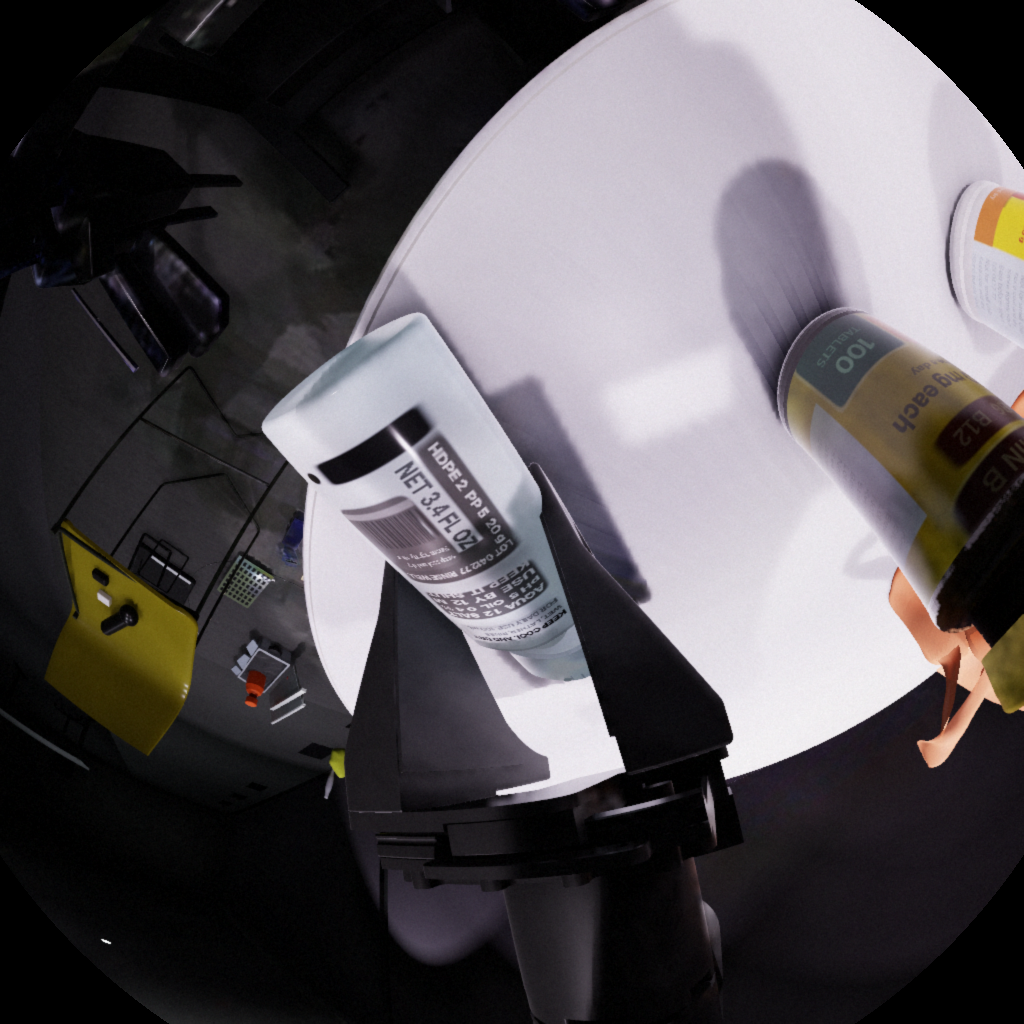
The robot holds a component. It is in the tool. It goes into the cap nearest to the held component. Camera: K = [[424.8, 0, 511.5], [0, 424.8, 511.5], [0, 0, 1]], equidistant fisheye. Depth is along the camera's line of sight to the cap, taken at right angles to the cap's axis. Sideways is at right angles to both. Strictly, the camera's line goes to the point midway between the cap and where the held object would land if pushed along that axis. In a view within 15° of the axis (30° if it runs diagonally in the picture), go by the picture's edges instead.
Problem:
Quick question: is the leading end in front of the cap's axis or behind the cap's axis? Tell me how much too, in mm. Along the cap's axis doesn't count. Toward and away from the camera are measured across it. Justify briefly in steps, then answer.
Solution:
Leading end at (545, 626), cap at (558, 621)
Gap along the axis ≈ 4.9 mm
Pushed straight in, it lands at (550, 632)
Its miss has a component of 4.3 px toward the viewer
Scale that way ≈ 2.2 px/mm
Offset = 4.3 / 2.2 = 2.0 mm
Final answer: 2.0 mm in front

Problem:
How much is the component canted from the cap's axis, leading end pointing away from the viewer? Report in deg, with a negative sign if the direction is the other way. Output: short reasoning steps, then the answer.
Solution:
If it were straight, the component would be seen about 37° from end-on
It's seen about 37° from end-on
Its rear end leans 37 - 37 = 0°
Final answer: 0
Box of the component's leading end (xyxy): [522, 603, 569, 649]
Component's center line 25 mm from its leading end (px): (513, 589)
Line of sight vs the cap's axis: 37°
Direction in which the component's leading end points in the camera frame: [0.45, 0.64, 0.62]
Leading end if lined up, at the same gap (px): (553, 614)
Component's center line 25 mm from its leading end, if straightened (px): (515, 587)
